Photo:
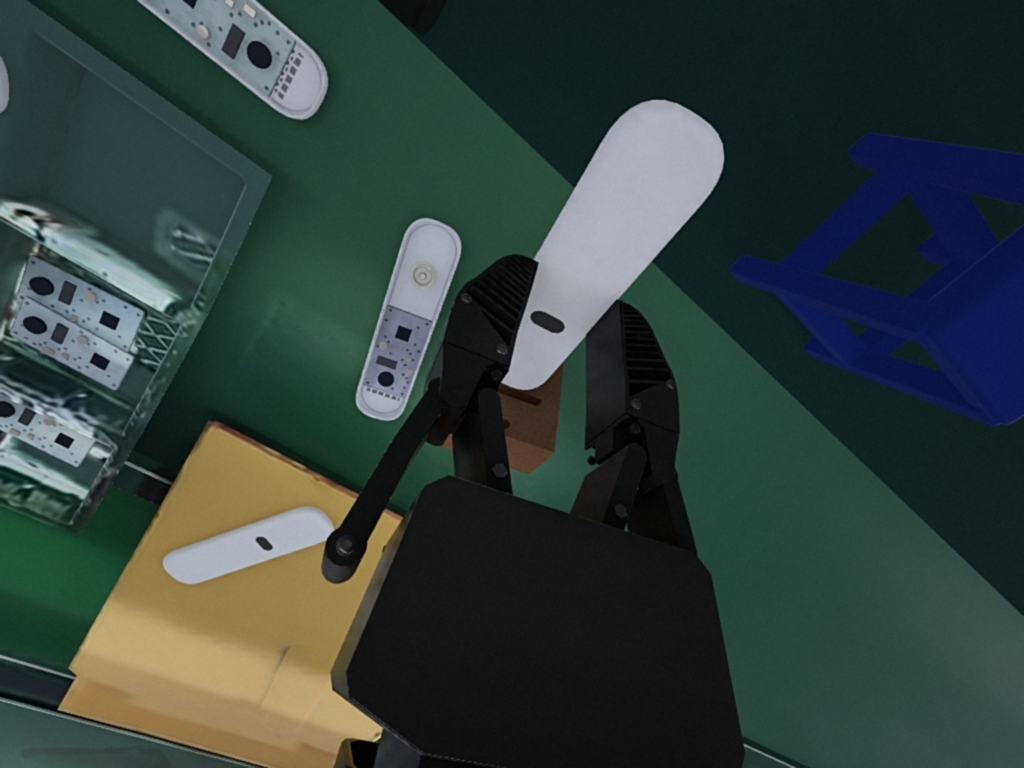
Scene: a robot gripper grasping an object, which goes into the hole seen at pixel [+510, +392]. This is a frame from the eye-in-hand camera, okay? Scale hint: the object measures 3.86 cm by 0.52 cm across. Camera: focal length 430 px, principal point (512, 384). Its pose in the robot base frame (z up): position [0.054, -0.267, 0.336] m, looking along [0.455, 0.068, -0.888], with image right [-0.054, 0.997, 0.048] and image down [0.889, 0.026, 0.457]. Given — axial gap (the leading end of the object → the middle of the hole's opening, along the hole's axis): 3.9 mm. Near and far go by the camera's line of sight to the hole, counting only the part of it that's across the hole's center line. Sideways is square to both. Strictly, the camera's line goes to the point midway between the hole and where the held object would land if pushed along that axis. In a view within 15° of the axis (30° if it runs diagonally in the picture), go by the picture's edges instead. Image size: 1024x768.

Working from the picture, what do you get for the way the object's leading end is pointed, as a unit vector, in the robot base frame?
[0.81, -0.31, -0.49]
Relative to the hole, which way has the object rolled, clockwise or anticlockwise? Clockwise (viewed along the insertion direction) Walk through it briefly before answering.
Across its leading end, its midline runs from (486, 373) to (518, 388)
Matched to the hole, that would run from (486, 375) to (519, 387)
So it's rolled about 6° clockwise
Answer: Clockwise
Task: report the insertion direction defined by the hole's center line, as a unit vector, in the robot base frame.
[0.82, -0.30, -0.48]
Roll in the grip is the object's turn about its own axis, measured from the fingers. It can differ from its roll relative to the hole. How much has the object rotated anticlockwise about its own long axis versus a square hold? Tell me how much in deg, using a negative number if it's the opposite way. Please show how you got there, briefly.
Across its leading end, its midline runs from (486, 373) to (518, 388)
Square in the fingers, that would run from (486, 375) to (519, 387)
So it's rolled about 6° clockwise
Answer: -6
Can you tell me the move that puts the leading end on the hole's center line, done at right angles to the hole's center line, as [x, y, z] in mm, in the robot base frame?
[3.6, 6.0, 2.4]
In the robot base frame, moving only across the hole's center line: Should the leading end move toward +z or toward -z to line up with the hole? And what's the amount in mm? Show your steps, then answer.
Move to the right ≈ 7.4 mm, along [0.49, 0.82, 0.30]
Move further from the camera ≈ -0.1 mm, along [-0.30, 0.49, -0.82]
z: 7.4 × 0.3 + -0.1 × -0.82 = 2.3 mm
Answer: +z, 2.3 mm
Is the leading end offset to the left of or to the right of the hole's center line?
Left
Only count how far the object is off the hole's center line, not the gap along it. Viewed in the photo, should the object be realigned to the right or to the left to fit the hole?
Right
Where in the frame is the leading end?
(502, 381)
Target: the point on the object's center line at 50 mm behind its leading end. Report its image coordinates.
(540, 329)
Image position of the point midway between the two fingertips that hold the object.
(565, 292)
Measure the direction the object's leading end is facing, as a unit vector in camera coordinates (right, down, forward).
[-0.38, 0.49, 0.79]
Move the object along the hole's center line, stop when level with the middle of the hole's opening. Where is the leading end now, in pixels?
(500, 384)
